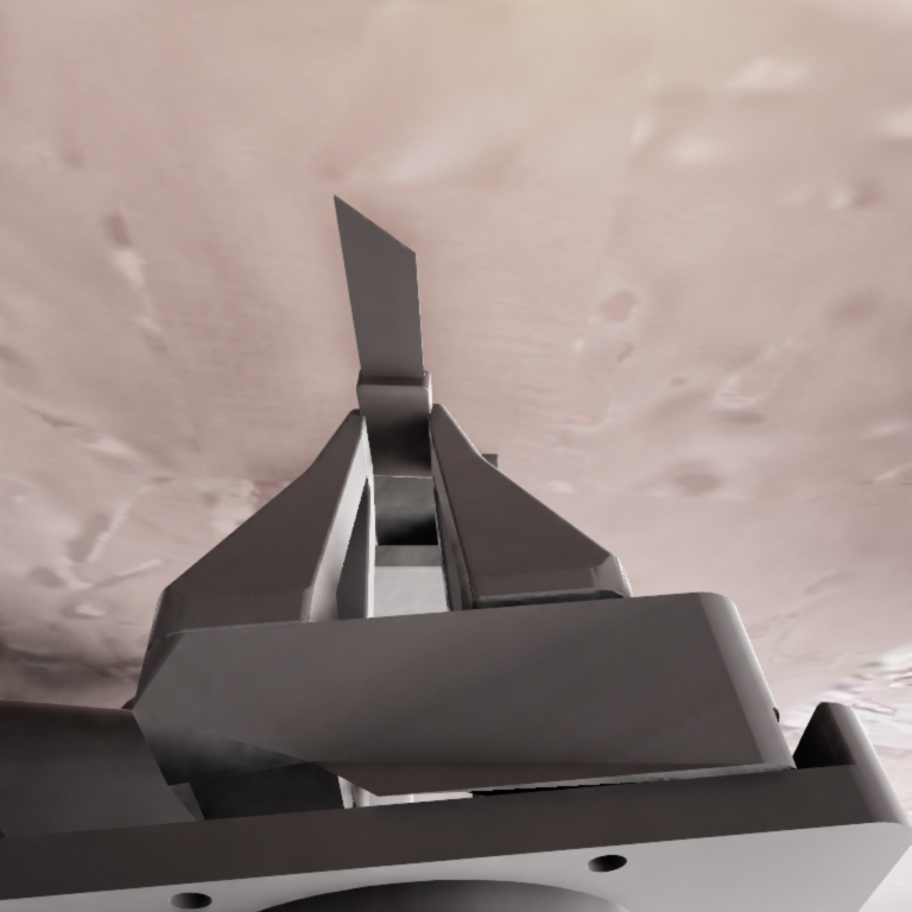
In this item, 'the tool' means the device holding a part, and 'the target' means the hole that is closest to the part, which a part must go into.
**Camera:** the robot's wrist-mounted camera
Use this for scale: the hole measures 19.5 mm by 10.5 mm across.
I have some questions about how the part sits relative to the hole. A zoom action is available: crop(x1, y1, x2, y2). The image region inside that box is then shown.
crop(230, 240, 600, 610)
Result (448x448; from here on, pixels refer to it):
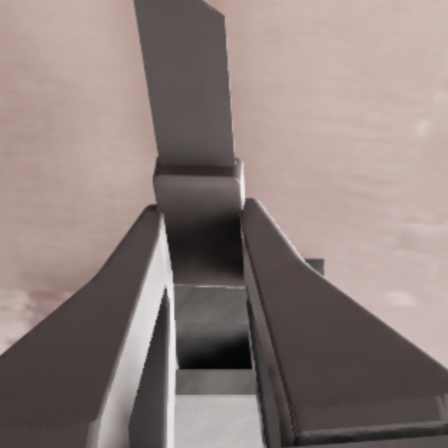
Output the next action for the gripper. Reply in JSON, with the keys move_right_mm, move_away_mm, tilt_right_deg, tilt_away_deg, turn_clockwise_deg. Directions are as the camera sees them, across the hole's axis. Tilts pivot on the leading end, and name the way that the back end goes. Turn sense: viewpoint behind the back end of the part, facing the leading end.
{"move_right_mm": 0.2, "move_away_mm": -3.2, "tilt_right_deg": 0, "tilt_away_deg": 0, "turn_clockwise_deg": -2}
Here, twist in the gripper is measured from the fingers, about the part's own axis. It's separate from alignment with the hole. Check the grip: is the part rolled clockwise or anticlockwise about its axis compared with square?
Clockwise
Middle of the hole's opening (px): (218, 346)
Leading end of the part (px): (210, 277)
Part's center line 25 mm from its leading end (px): (199, 186)
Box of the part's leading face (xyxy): [170, 265, 249, 289]
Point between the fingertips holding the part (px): (204, 229)
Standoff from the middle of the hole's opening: 18.5 mm
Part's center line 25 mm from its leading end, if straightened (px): (199, 186)
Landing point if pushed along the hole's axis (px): (216, 332)
